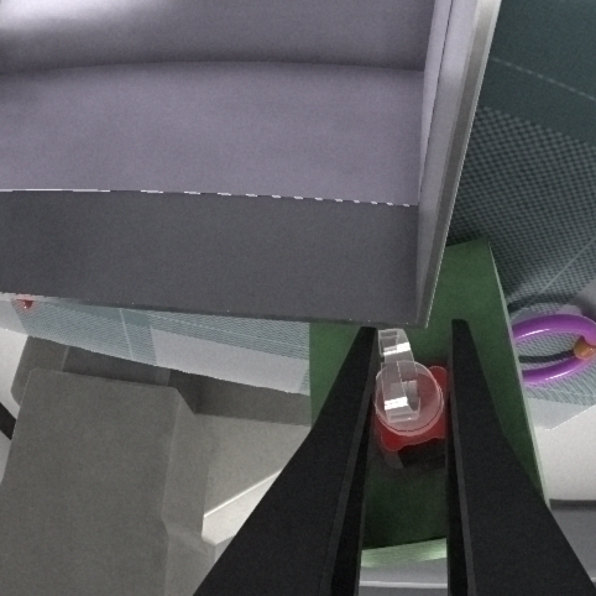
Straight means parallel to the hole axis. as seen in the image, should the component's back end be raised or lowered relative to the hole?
it should be raised.

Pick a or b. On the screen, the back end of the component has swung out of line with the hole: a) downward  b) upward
a

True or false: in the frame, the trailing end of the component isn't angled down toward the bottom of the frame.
False

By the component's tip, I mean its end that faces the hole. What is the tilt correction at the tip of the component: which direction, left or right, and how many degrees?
Right, 9°

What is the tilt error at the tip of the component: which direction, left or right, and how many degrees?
Left, 9°

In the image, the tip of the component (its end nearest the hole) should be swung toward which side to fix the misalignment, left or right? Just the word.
right
